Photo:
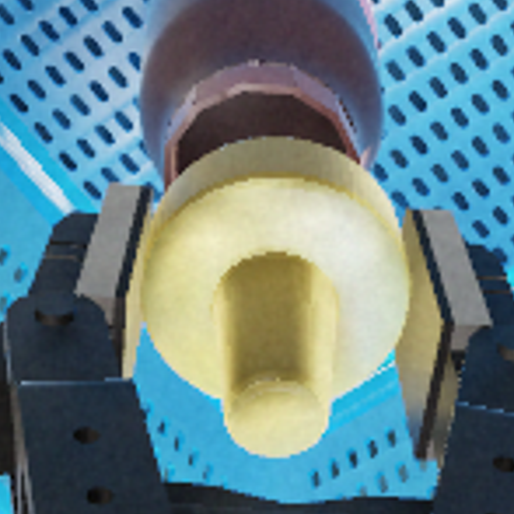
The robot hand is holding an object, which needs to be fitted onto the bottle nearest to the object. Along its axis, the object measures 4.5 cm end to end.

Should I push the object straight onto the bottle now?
Not yet. Shift the object 2.2 mm left and 5.0 mm closer to the camera. Then slide it straight on.
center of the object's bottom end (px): [274, 254]
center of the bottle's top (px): [260, 177]
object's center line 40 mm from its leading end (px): [276, 399]
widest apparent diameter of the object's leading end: 253 px
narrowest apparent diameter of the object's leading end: 224 px
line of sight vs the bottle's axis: 23°
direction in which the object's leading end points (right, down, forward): [0.05, -0.36, 0.93]
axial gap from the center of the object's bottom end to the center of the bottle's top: 19.0 mm
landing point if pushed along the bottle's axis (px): [273, 203]
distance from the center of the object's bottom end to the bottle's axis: 5.5 mm
